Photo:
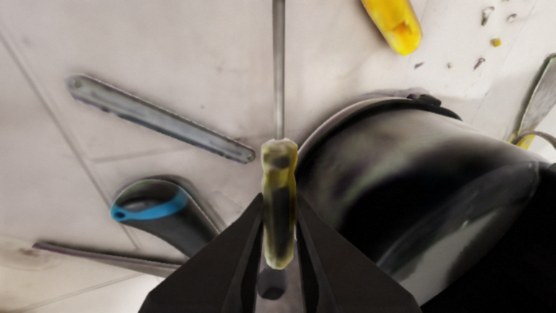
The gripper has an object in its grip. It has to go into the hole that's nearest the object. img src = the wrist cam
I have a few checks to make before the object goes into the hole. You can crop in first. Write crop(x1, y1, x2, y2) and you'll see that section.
crop(200, 153, 360, 313)
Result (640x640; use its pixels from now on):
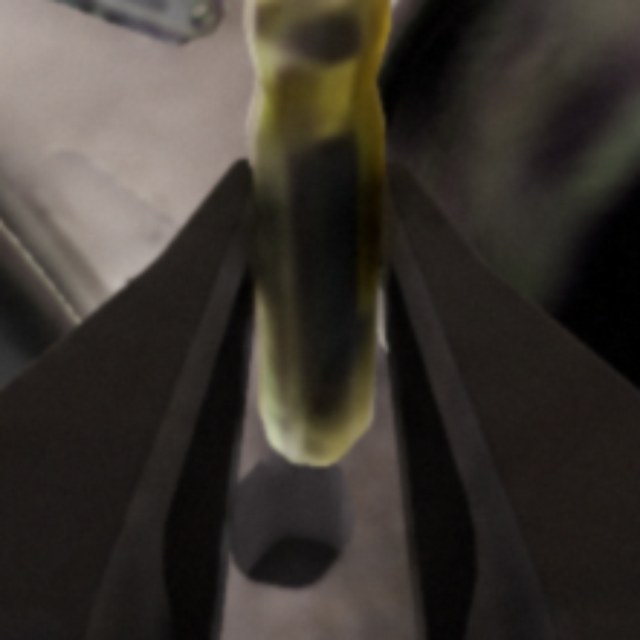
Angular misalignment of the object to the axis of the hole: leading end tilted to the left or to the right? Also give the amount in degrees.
1° left
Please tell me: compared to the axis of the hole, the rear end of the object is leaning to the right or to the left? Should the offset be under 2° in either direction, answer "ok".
ok
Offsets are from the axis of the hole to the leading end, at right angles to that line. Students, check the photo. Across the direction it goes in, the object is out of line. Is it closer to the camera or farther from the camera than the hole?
Farther
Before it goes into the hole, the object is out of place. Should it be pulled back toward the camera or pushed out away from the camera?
Pulled back
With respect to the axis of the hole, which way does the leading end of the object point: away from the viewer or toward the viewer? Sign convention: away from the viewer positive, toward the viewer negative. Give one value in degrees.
-8
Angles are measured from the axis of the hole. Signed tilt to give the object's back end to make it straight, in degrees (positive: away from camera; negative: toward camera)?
-8°
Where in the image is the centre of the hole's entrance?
(290, 513)
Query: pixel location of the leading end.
(316, 434)
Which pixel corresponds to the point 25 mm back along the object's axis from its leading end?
(315, 326)
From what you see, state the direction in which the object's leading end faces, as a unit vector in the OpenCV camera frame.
[0.00, 0.92, 0.38]
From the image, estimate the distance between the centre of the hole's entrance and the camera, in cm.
16.1 cm
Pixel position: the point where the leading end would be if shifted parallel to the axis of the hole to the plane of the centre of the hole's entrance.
(317, 475)
